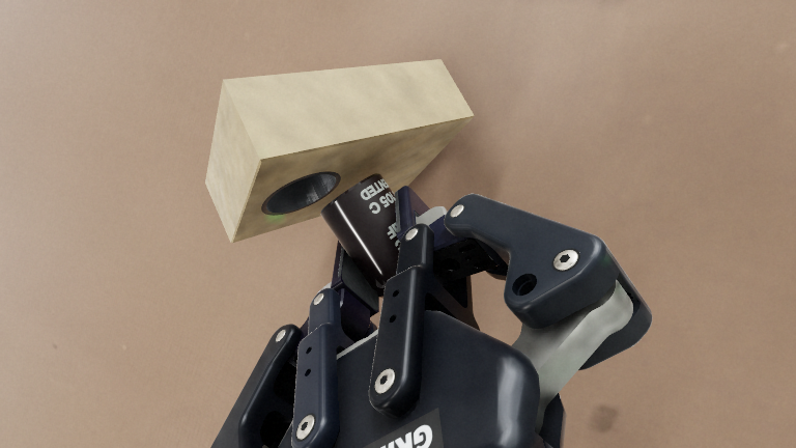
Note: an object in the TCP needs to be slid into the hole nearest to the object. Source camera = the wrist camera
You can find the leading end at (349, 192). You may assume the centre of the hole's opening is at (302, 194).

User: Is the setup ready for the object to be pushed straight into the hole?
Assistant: No. Swing the object's back end 9 degrees left and 12 degrees closer to the camera, pivoting on its leading end. Shift the object 18.0 mm left and 1.2 mm farther from the camera. Then push it straight in.
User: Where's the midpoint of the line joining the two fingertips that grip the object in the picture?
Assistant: (386, 225)
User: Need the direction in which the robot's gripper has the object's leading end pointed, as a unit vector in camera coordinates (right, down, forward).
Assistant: [-0.57, -0.82, -0.03]
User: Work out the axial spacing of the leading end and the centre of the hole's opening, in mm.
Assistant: 8.5 mm
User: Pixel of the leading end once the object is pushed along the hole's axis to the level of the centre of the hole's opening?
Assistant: (340, 175)
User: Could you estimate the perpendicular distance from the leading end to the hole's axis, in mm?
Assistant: 18.0 mm
